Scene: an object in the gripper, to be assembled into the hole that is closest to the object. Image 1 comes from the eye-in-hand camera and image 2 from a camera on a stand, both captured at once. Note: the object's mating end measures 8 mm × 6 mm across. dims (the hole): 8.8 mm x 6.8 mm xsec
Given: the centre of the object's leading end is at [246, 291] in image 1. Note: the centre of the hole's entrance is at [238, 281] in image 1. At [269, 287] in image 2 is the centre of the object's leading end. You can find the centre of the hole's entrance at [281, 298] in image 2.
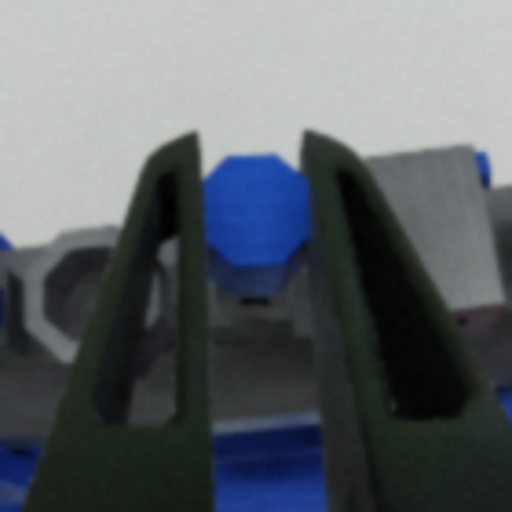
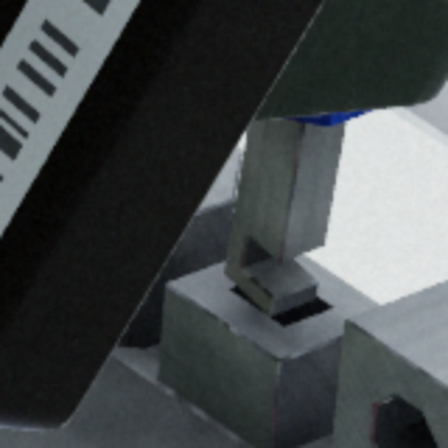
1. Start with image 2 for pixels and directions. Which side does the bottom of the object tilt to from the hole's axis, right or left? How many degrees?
3° left
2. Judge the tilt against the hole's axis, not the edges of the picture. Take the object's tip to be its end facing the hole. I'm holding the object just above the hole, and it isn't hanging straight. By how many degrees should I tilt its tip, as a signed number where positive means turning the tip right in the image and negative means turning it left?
3°
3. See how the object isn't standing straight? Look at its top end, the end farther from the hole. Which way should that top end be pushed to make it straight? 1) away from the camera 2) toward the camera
1
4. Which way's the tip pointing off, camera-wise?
Away from the camera.
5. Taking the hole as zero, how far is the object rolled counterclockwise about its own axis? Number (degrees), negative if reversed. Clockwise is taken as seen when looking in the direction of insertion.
-2
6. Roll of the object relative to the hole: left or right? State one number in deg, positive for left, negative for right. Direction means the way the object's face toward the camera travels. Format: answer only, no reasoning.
2
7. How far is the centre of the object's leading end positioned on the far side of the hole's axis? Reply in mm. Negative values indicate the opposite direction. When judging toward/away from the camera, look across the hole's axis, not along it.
-3.2
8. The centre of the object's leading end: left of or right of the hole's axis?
left
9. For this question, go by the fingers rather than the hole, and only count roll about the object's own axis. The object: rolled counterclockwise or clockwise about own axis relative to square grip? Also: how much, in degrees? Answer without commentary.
1° counterclockwise
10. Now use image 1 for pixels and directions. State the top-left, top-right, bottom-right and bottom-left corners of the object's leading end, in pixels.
[222, 276], [267, 274], [269, 306], [224, 309]
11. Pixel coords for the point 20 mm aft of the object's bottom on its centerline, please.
[249, 258]
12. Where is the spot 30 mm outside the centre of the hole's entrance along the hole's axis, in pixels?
[216, 222]
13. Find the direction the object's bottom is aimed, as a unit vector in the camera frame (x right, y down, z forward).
[0.08, 0.35, 0.93]
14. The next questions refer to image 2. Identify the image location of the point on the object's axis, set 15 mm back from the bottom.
[289, 168]
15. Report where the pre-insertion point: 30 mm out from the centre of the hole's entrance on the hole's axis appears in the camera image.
[305, 36]
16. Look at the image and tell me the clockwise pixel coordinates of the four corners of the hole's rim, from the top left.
[227, 289], [278, 270], [335, 308], [284, 327]
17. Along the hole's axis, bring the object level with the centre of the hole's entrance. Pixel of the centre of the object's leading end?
[267, 313]
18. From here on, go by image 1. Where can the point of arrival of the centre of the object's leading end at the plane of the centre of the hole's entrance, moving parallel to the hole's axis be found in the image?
[247, 296]
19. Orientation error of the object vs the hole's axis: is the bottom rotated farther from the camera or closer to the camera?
farther
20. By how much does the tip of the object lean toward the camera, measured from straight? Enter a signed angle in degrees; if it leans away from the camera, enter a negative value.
-4°
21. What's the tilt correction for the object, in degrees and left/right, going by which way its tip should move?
7° right
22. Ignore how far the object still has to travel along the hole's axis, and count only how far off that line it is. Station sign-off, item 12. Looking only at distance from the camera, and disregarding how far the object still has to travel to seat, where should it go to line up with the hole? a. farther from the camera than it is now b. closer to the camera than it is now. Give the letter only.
a
